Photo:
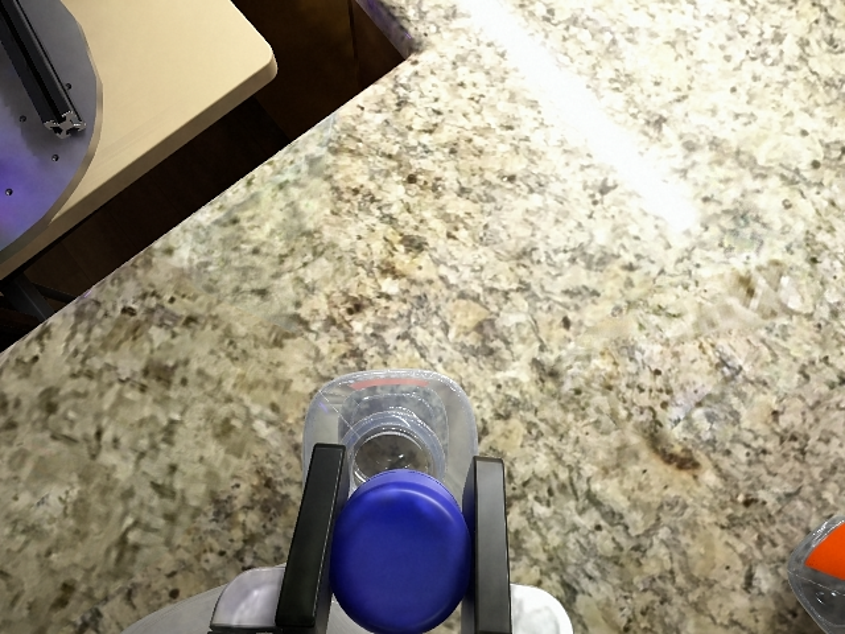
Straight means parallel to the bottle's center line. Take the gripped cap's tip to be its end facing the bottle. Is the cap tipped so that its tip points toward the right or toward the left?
Its tip points toward the right.

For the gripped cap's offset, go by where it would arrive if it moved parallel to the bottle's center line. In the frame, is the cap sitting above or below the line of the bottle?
Below

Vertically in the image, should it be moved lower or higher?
Higher

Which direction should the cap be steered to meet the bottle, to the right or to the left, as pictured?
It should be steered to the left.

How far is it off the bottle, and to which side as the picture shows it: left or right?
3 mm to the right
